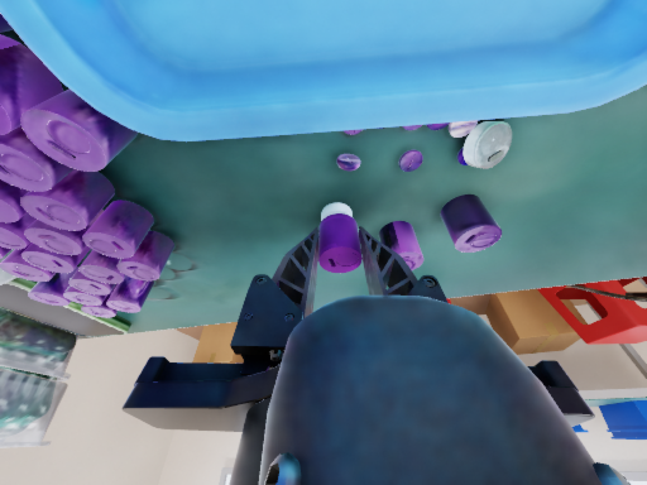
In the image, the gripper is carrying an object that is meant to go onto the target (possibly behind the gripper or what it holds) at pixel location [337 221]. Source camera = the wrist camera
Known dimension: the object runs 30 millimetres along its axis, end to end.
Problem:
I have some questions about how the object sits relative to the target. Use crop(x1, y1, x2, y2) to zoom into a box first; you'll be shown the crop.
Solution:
crop(280, 200, 410, 330)
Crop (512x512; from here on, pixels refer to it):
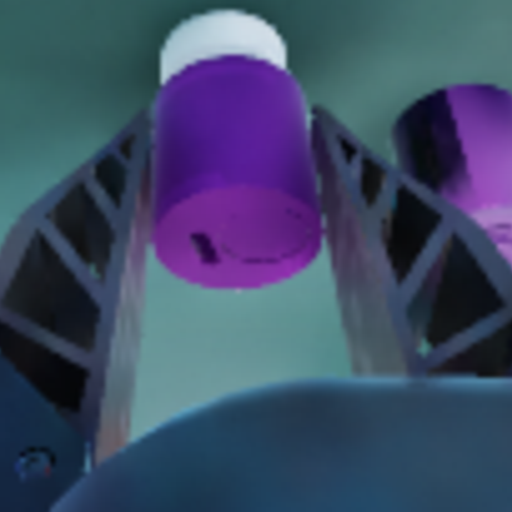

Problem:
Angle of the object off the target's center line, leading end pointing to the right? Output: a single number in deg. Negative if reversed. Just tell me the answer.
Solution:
0

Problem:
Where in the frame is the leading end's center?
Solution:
(228, 110)

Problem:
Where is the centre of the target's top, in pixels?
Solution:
(224, 87)

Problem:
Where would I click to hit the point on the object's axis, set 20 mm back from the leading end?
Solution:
(234, 194)

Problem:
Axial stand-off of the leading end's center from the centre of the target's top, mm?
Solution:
3.5 mm

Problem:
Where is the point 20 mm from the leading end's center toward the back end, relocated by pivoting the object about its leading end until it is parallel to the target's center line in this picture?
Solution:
(235, 197)

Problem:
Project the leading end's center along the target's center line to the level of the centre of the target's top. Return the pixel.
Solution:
(227, 96)
